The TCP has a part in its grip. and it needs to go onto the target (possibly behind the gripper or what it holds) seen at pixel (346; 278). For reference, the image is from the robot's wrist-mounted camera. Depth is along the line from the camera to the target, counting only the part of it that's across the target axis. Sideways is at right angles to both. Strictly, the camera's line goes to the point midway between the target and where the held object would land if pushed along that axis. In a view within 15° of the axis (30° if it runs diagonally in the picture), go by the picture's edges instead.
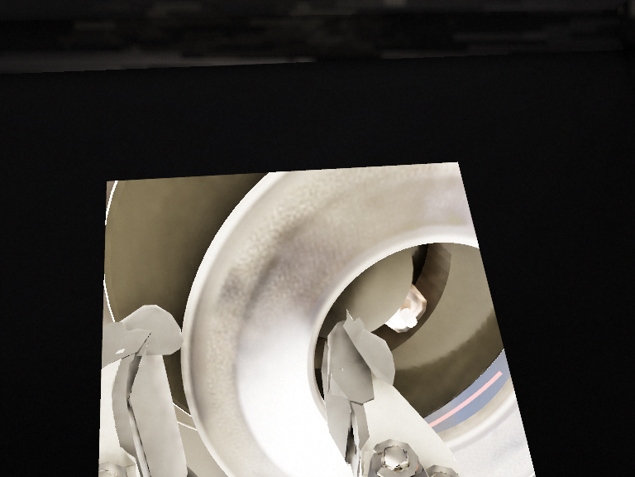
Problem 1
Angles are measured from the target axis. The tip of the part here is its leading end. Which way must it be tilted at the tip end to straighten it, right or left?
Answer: right
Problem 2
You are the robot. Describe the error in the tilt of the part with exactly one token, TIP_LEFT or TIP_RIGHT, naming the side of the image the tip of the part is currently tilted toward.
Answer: TIP_LEFT
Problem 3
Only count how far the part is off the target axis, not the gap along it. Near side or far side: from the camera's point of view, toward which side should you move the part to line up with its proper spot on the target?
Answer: Near side
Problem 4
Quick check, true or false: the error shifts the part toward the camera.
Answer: False
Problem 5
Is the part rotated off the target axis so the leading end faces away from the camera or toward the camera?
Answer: Away
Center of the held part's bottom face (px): x=422, y=344
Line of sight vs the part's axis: 38 degrees
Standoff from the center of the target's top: 8.7 mm
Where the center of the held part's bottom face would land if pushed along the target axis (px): x=412, y=329
